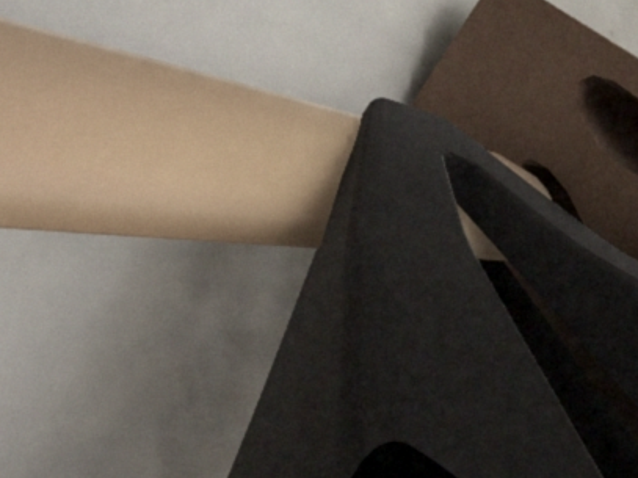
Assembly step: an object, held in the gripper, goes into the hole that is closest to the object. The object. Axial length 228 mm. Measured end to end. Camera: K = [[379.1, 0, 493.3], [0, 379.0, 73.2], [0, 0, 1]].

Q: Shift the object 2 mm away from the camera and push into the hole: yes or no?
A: Yes. It's already straight, so go ahead.
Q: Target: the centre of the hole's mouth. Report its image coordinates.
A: (548,210)
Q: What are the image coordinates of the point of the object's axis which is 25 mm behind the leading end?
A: (436,188)
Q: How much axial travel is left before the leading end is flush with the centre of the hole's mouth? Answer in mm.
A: 7 mm
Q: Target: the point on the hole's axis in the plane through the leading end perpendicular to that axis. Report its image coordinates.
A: (528,208)
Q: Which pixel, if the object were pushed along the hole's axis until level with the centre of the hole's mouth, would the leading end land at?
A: (555,209)
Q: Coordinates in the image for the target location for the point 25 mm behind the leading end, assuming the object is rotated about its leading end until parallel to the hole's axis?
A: (435,193)
